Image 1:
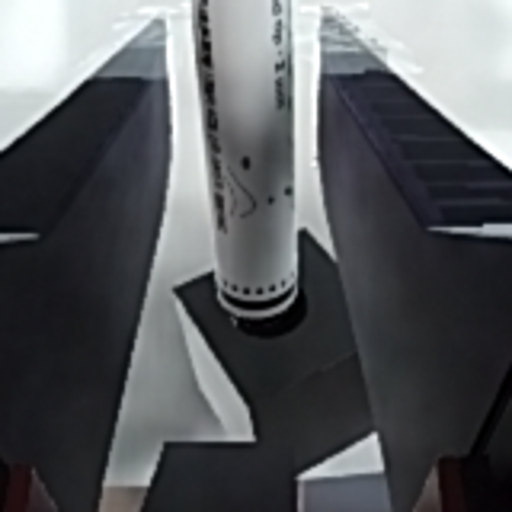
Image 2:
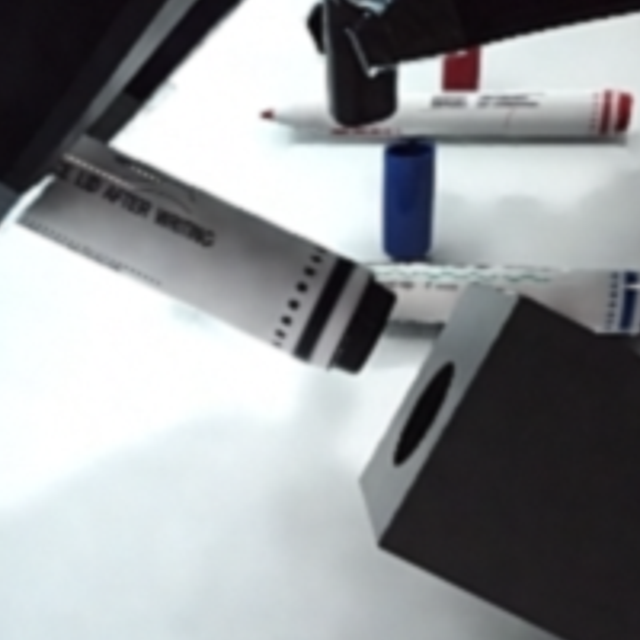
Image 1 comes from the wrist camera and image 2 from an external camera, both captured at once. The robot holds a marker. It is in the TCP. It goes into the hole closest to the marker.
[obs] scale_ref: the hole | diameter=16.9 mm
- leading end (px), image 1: (257,305)
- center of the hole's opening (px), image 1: (268,307)
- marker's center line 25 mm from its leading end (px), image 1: (252,209)
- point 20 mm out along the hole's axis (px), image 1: (260,244)
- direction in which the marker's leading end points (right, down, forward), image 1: [0.06, 0.85, 0.52]
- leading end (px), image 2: (378,336)
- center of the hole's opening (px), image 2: (423,414)
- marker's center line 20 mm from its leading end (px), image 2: (246,273)
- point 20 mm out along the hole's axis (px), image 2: (299,351)
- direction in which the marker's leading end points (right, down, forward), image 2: [0.90, 0.44, -0.04]
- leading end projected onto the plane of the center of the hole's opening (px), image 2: (454,375)
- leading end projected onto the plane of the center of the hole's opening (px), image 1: (263,340)
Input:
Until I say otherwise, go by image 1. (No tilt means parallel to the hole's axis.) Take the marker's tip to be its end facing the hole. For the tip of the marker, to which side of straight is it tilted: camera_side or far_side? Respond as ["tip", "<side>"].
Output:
["tip", "camera_side"]
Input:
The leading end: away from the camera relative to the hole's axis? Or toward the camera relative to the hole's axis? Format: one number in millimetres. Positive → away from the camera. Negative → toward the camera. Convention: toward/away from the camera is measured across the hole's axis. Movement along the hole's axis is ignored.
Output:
-9
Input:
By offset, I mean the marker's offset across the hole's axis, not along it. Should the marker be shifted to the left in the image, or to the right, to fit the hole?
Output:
It should be shifted to the right.
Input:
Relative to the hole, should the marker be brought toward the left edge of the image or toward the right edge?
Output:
It should be brought toward the right edge.
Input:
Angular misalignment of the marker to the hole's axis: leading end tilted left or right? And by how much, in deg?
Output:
left, 4°
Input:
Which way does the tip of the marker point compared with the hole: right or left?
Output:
Left
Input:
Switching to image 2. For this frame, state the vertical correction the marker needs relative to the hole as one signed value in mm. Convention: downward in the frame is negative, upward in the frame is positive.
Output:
-7 mm
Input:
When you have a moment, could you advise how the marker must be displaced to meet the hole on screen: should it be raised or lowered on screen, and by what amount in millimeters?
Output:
Lowered, 7 mm
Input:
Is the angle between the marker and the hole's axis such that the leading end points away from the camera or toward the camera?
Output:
toward
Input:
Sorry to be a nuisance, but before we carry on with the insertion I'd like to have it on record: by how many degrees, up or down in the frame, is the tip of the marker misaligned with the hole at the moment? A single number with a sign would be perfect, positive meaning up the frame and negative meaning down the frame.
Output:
+2°
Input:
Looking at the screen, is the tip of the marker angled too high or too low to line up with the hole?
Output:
Too high
